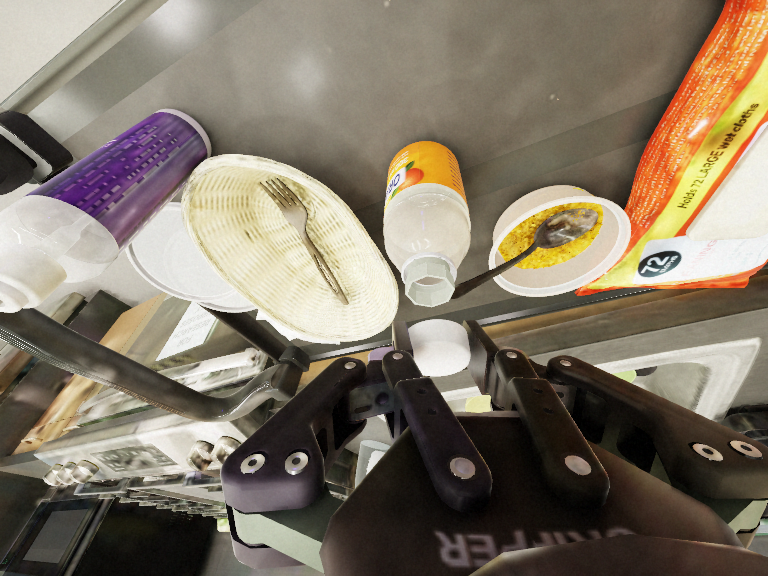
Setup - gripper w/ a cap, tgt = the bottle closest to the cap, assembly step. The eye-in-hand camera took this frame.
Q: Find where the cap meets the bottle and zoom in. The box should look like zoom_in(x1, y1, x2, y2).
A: zoom_in(380, 260, 540, 420)
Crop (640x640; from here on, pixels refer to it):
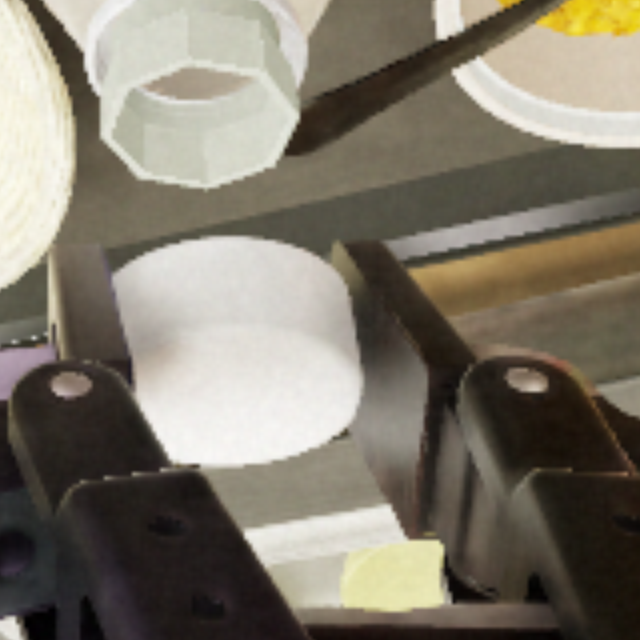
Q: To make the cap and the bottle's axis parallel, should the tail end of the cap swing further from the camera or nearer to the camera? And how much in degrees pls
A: 0 degrees
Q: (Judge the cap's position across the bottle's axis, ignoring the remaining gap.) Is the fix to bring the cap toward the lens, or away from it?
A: Toward the lens, 5.6 mm.
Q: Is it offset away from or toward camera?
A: Away
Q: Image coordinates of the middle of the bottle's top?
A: [199, 128]
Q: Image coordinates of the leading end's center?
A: [220, 313]
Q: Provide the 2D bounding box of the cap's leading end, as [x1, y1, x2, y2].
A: [93, 236, 351, 379]
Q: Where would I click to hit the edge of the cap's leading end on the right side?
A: [351, 305]
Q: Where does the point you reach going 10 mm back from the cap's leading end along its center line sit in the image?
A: [226, 379]
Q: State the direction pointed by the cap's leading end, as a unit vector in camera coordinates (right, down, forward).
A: [0.04, -0.73, 0.68]
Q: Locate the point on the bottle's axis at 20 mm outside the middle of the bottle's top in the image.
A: [208, 238]
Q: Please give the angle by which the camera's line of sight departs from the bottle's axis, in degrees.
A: 48 degrees
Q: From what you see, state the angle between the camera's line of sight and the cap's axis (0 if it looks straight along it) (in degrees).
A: 57 degrees
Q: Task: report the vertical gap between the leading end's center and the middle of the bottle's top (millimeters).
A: 28.4 mm
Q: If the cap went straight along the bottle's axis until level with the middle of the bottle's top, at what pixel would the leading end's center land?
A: [207, 152]
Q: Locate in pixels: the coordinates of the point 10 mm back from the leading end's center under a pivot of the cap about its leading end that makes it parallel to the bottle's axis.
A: [225, 379]
